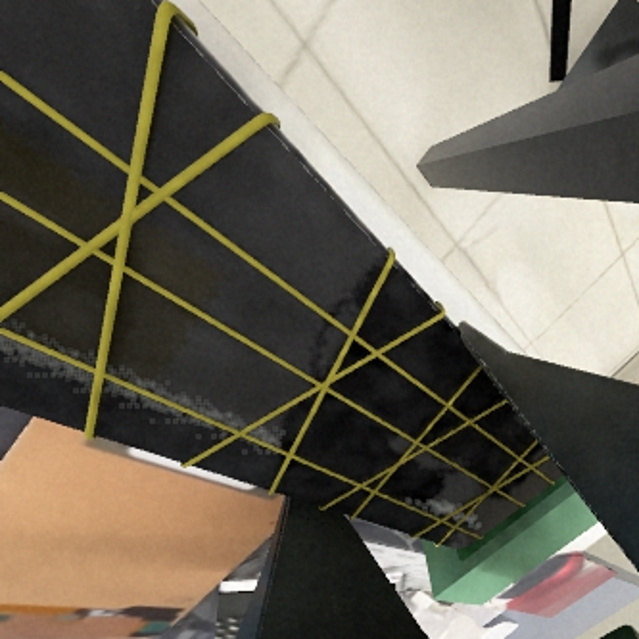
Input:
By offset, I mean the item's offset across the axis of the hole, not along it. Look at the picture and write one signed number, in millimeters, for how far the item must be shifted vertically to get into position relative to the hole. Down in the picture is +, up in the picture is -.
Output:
+5.3 mm
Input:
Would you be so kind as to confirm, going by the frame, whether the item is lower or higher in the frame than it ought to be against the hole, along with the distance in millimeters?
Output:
Higher, 5.3 mm
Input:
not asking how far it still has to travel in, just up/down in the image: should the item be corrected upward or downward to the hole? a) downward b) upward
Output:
a
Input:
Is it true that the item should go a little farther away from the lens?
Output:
Yes
